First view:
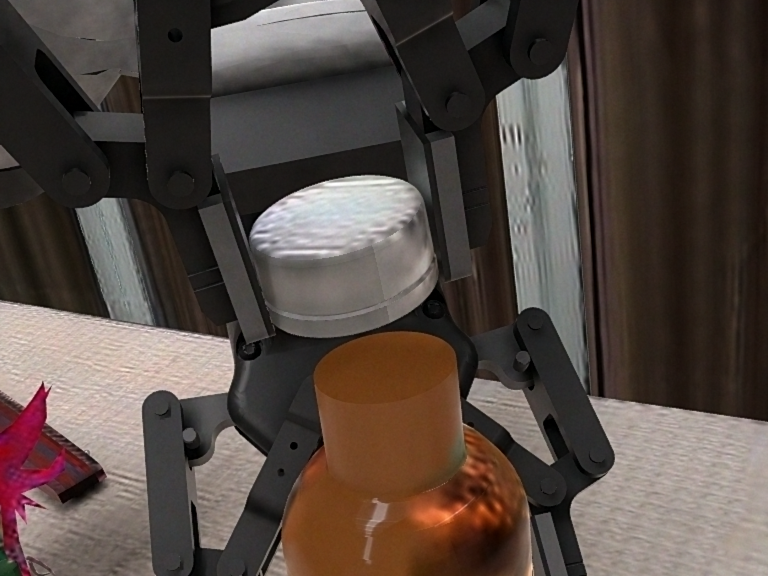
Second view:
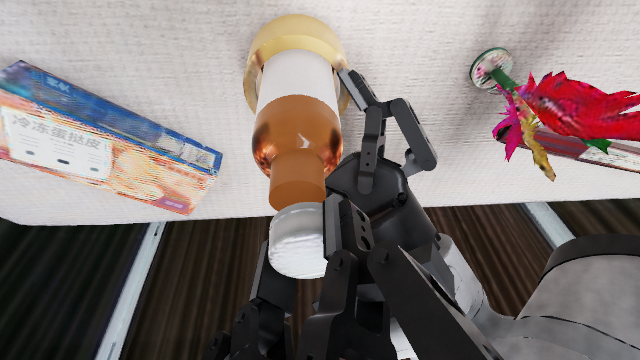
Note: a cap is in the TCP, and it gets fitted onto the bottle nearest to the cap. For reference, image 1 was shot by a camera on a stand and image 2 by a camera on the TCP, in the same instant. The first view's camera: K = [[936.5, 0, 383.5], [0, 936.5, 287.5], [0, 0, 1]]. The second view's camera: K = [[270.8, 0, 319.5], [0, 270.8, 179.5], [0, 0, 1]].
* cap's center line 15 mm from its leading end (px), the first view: (336, 230)
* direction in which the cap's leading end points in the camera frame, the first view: [0.20, 0.84, 0.50]
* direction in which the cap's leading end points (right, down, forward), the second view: [-0.07, -0.65, 0.75]
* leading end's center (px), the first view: (351, 287)
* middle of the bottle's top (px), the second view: (297, 199)
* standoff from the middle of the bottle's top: 20 mm
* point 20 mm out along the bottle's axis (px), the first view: (372, 289)
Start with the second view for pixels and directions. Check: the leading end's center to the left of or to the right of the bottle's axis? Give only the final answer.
right
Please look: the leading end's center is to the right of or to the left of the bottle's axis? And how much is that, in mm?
right, 5 mm
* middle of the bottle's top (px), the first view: (384, 365)
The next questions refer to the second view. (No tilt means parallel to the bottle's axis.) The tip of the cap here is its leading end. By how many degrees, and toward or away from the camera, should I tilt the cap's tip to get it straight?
7 degrees, toward the camera.
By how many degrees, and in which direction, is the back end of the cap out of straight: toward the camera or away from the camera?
7°, toward the camera
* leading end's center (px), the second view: (307, 228)
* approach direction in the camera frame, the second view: [-0.07, -0.74, 0.67]
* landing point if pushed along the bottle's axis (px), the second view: (306, 199)
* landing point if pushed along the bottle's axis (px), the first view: (364, 362)
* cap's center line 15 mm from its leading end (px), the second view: (309, 251)
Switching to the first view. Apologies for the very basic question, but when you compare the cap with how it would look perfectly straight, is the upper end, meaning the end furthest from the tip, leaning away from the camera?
No
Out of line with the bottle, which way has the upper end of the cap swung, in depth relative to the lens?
Toward the lens
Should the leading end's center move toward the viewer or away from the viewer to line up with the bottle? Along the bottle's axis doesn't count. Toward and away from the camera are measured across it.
toward
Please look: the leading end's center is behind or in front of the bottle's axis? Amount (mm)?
behind, 3 mm
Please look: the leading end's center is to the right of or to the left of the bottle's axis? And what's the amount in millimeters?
left, 5 mm
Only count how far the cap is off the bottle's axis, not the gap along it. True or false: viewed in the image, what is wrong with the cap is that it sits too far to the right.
False
